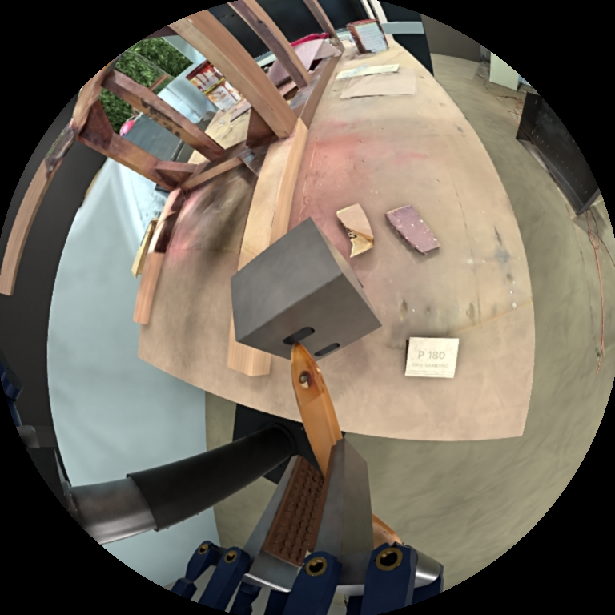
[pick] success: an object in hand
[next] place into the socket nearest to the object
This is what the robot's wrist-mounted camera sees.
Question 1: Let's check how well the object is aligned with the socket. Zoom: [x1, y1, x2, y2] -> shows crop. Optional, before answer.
[220, 310, 370, 460]
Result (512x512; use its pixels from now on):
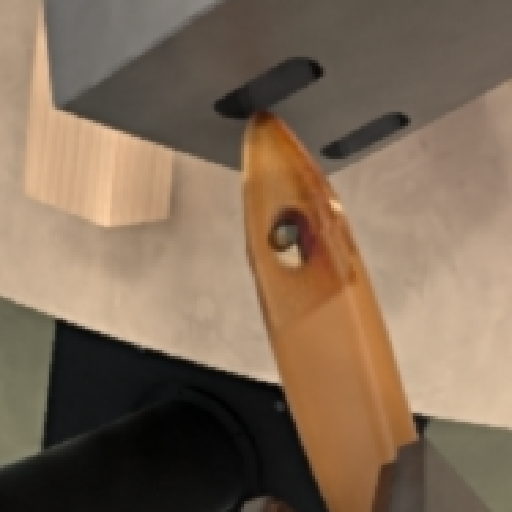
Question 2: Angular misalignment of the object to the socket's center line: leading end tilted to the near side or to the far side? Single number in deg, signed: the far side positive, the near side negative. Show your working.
If it were straight, the object would be seen about 64° from end-on
It's seen about 51° from end-on
Its back end leans 64 - 51 = 13° to the near side, so its leading end points to the far side
Final answer: +13
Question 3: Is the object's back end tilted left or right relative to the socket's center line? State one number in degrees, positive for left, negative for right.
0
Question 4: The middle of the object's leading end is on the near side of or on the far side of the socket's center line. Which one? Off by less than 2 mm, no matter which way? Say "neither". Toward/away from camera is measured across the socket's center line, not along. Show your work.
Leading end at [260, 112], socket at [268, 90]
Gap along the axis ≈ 1.7 mm
Pushed straight in, it lands at [258, 105]
Its miss has a component of 11.5 px to the far side
Scale that way ≈ 2.24 px/mm
Offset = 11.5 / 2.24 = 5.1 mm
Final answer: far side
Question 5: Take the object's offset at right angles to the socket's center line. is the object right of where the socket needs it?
no
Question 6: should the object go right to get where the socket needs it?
yes
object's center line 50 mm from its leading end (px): [325, 329]
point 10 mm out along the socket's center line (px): [281, 133]
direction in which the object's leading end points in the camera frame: [-0.25, -0.63, 0.73]
